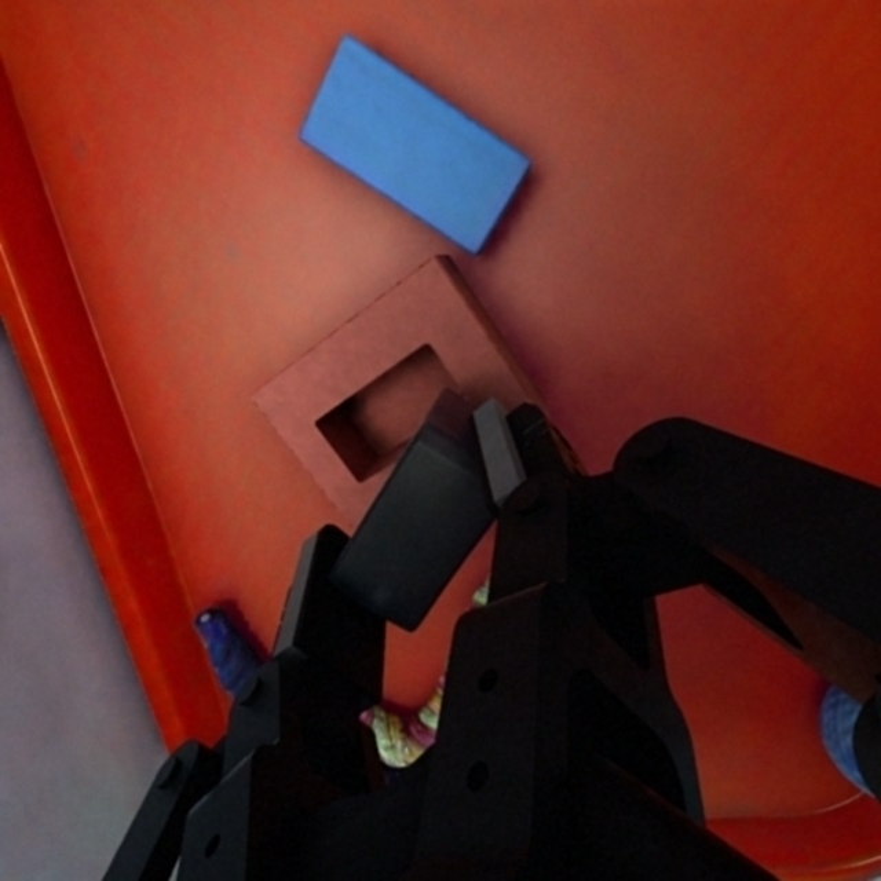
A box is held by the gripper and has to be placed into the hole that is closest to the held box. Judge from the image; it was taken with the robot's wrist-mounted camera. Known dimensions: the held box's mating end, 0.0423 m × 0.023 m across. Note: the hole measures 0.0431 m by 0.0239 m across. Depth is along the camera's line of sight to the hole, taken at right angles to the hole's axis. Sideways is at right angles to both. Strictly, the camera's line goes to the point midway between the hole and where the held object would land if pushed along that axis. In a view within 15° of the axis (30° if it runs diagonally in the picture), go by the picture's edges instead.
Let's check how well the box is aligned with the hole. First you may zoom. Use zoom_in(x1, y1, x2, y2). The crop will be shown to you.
zoom_in(170, 230, 680, 740)
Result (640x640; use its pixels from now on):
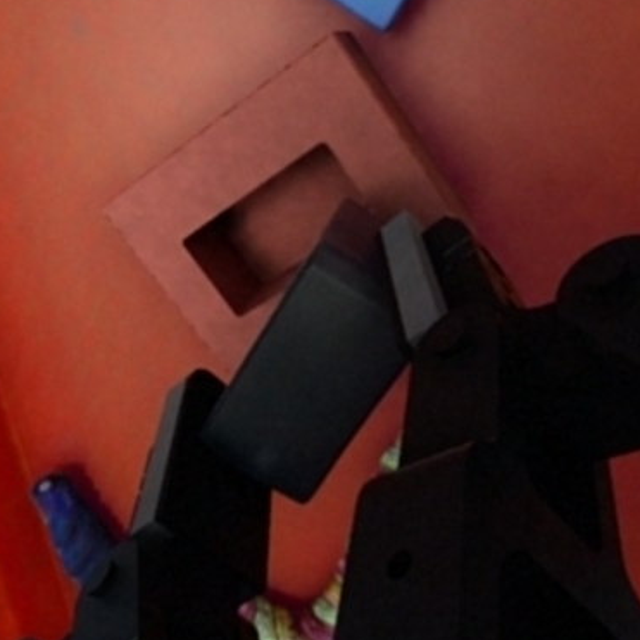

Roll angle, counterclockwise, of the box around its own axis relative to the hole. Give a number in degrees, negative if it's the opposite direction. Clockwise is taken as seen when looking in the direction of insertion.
24

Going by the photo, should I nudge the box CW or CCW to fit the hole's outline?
Nudge it 24° CW.

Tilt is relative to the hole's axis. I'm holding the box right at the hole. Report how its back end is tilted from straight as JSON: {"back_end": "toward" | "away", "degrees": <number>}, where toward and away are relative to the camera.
{"back_end": "toward", "degrees": 2}

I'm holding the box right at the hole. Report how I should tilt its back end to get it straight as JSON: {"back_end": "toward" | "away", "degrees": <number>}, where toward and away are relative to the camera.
{"back_end": "away", "degrees": 2}

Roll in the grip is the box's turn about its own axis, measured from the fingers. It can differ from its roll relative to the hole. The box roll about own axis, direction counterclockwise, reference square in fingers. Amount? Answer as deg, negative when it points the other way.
20
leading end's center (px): (340, 300)
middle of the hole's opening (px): (279, 233)
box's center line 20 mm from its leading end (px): (327, 334)
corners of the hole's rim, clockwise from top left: (180, 241), (324, 139), (384, 226), (239, 320)
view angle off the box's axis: 20 degrees
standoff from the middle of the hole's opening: 14.9 mm
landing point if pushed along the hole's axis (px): (349, 278)
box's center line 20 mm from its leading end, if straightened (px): (326, 337)
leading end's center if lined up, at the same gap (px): (264, 251)
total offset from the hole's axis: 19.5 mm
